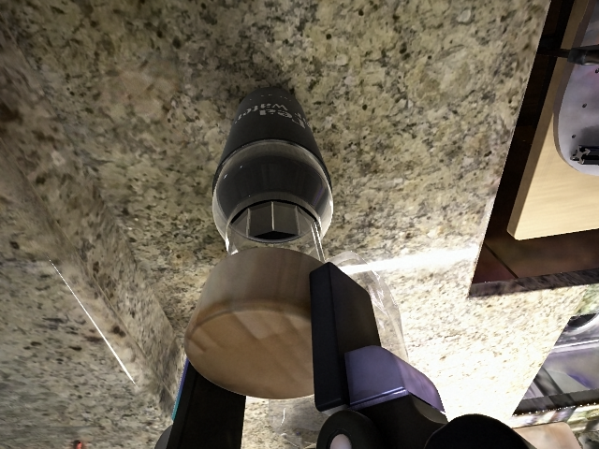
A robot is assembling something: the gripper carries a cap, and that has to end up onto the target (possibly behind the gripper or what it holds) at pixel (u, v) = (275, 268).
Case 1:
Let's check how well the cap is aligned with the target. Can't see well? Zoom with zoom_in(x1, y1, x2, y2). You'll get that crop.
zoom_in(150, 150, 430, 430)
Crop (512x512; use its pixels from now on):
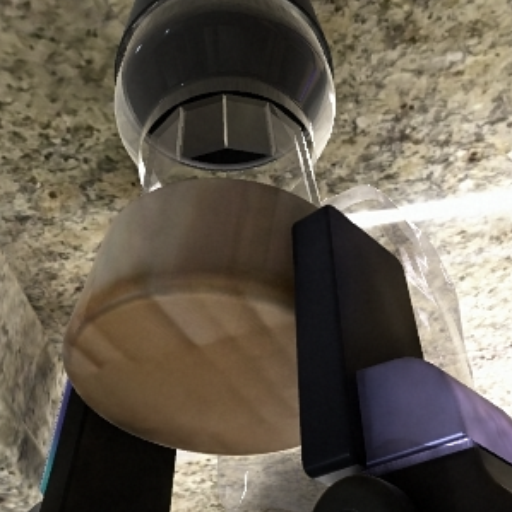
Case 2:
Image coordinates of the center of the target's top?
(230, 217)
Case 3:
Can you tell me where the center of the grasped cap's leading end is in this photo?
(230, 273)
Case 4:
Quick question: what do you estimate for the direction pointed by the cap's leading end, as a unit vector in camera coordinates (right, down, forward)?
[0.06, -0.58, 0.81]
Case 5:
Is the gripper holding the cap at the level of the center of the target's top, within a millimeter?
no
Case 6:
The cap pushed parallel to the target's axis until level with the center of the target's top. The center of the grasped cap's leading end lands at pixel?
(228, 197)
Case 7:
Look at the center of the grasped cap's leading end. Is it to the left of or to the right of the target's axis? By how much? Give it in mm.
left, 0.3 mm
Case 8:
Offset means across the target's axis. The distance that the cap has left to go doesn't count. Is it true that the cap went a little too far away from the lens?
No
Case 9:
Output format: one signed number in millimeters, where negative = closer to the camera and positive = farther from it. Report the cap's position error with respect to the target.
-6.2
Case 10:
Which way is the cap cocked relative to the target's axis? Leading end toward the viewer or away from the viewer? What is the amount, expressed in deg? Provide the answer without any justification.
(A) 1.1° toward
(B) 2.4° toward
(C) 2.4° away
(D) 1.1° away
B
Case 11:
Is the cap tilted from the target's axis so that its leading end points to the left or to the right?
right
